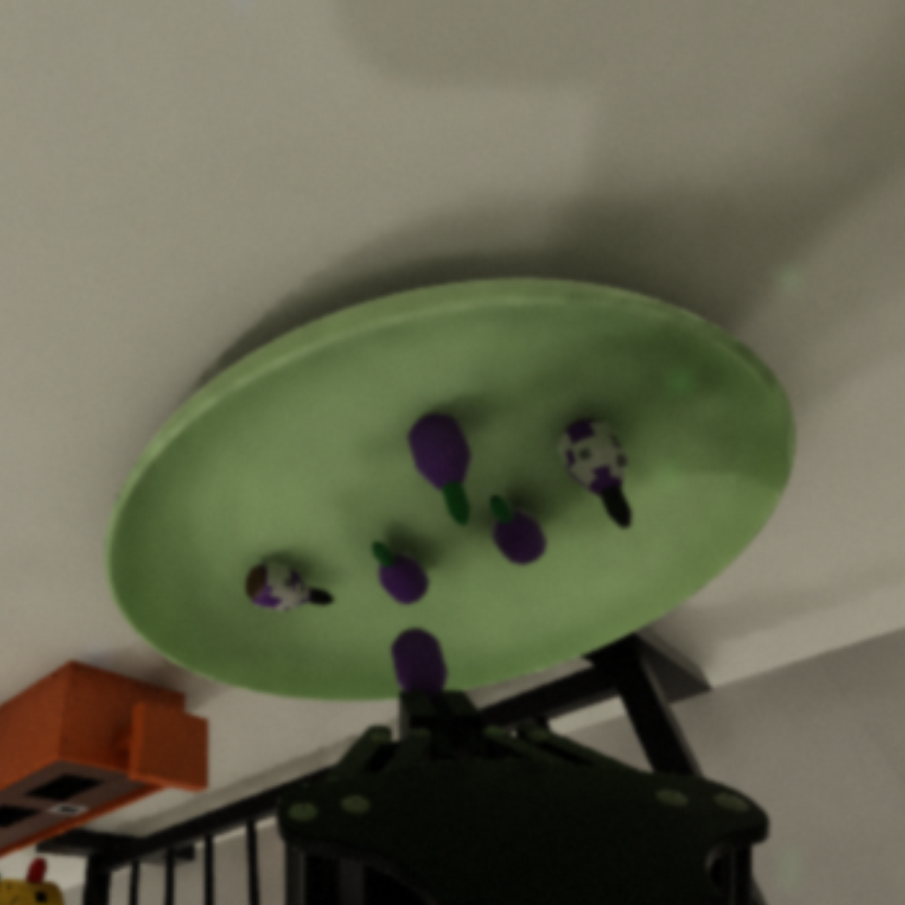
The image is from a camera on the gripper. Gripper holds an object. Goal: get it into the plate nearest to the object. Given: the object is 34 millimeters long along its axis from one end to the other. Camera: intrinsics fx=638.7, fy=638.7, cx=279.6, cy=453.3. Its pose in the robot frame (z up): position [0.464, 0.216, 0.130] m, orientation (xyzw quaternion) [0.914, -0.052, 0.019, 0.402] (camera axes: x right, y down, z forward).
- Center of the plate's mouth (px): (435, 573)
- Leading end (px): (412, 637)
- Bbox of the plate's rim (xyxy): [113, 306, 787, 699]
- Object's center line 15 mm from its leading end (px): (423, 681)
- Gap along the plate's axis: 10.4 mm
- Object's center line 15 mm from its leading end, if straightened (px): (423, 684)
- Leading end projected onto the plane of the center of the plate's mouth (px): (405, 607)
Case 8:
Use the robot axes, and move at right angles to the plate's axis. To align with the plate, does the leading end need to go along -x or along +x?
+x
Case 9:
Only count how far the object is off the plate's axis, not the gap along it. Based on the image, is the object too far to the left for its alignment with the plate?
Yes
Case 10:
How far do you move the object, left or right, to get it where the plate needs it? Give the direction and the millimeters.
11.6 mm right
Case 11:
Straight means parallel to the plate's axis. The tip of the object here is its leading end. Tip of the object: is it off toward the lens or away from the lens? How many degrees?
Away from the lens, 7°
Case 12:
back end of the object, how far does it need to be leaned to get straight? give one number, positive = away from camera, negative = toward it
+7°
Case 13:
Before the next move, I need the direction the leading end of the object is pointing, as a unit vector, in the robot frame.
[0.02, -0.11, -0.99]
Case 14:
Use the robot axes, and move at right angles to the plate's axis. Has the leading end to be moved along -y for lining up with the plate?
No
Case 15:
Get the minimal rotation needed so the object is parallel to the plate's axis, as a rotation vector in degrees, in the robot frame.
[6, 1, 0]
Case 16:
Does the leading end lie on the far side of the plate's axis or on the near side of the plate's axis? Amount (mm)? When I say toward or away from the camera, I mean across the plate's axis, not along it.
Far side, 17.6 mm
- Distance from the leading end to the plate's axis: 21.1 mm
